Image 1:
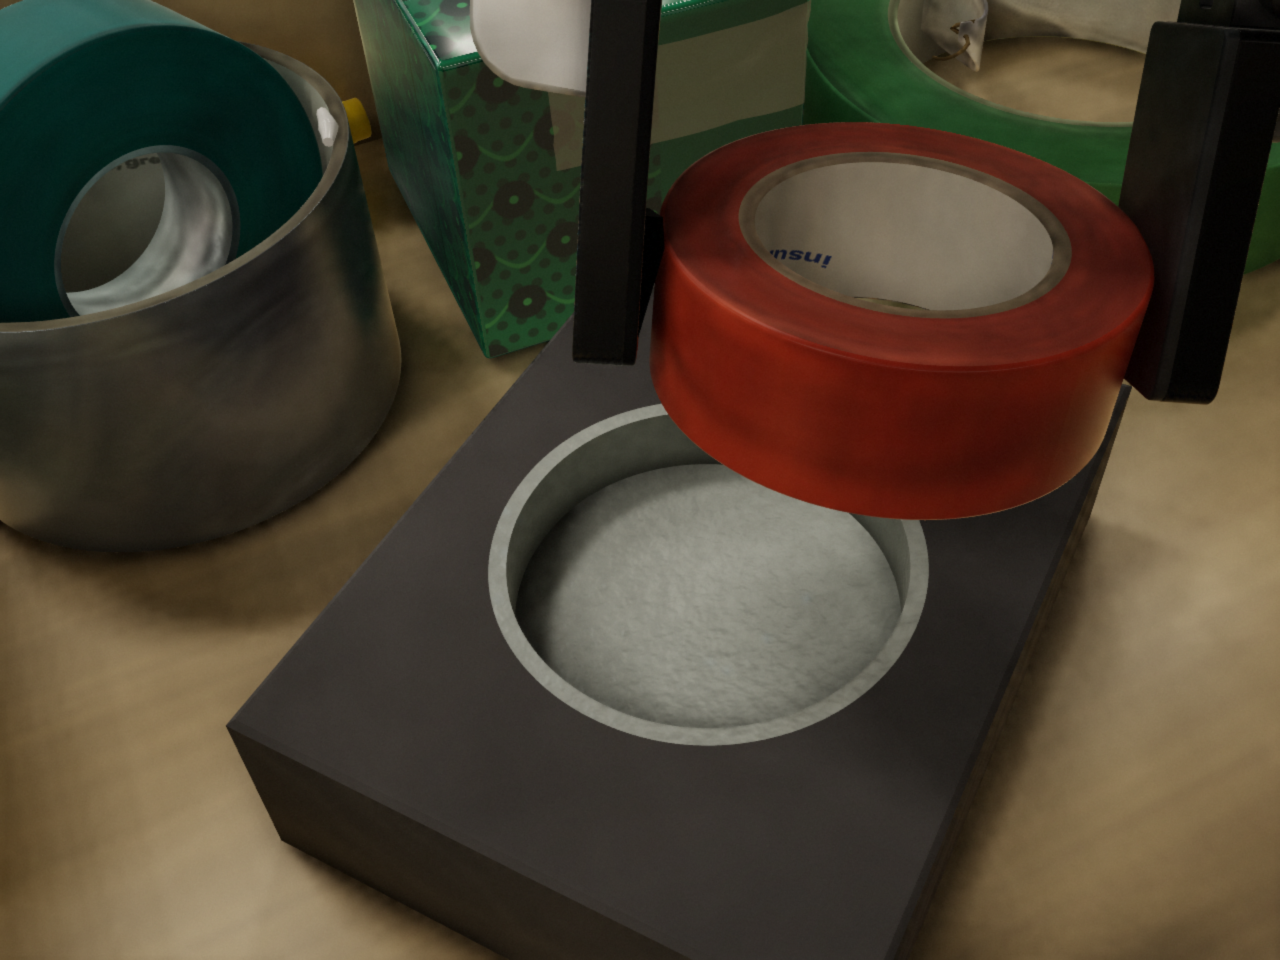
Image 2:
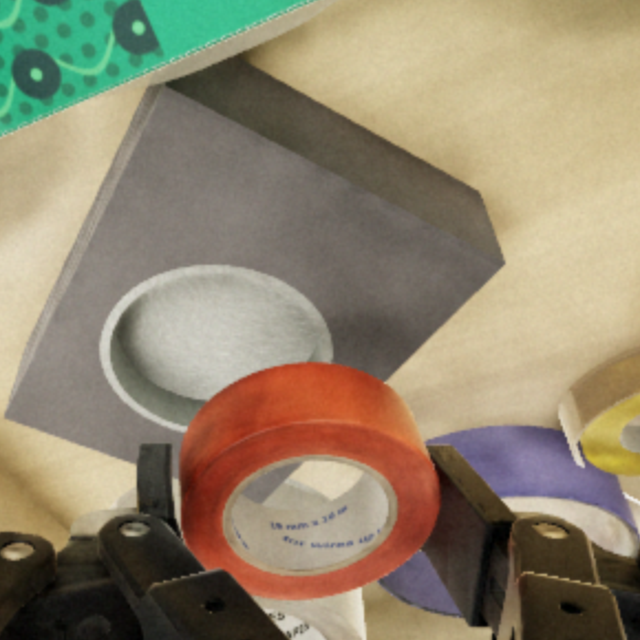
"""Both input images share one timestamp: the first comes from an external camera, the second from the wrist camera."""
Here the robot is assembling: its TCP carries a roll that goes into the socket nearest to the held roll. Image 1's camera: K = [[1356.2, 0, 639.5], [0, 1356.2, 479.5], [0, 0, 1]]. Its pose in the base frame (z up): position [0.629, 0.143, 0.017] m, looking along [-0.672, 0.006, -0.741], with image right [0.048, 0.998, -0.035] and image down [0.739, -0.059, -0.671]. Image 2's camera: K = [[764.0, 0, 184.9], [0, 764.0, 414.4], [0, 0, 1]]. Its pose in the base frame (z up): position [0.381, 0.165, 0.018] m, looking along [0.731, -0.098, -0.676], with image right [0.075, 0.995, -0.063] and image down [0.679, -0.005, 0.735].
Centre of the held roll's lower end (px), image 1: [876, 372]
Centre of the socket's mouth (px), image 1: [707, 553]
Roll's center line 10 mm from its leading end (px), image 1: [890, 299]
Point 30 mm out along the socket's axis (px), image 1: [707, 394]
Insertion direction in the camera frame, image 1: [0.03, 0.67, 0.74]
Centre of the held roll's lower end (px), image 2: [297, 458]
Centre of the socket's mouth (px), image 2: [215, 360]
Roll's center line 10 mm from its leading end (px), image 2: [303, 489]
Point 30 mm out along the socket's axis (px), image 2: [210, 449]
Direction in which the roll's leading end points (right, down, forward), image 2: [-0.01, -0.63, 0.78]
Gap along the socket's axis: 32.2 mm
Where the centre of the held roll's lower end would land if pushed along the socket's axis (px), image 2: [292, 359]
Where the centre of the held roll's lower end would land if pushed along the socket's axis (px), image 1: [853, 546]
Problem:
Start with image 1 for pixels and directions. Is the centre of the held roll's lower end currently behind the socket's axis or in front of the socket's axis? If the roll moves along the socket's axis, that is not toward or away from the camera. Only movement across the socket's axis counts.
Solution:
Behind
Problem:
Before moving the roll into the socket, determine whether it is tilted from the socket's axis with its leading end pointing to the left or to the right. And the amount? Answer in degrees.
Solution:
4° left
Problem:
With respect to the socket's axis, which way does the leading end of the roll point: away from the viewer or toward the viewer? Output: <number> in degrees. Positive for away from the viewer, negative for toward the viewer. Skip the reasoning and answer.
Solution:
-9
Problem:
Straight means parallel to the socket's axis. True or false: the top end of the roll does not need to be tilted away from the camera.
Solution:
True
